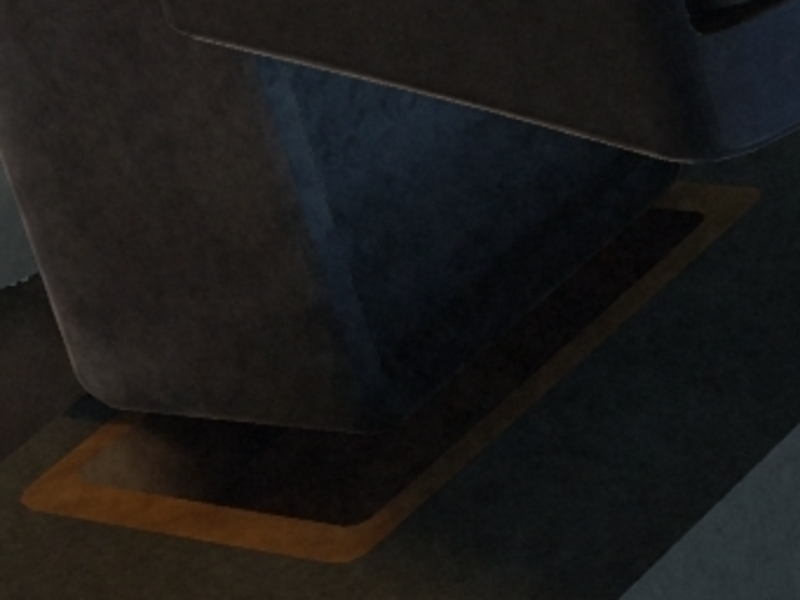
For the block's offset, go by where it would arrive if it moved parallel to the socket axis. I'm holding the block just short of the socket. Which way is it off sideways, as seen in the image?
Right.

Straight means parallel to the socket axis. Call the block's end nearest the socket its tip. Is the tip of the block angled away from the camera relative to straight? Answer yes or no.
no

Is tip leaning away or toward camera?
toward

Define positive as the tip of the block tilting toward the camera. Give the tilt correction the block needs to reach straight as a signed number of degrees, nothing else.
-1.8

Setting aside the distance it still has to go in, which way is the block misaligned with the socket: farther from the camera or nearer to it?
Farther
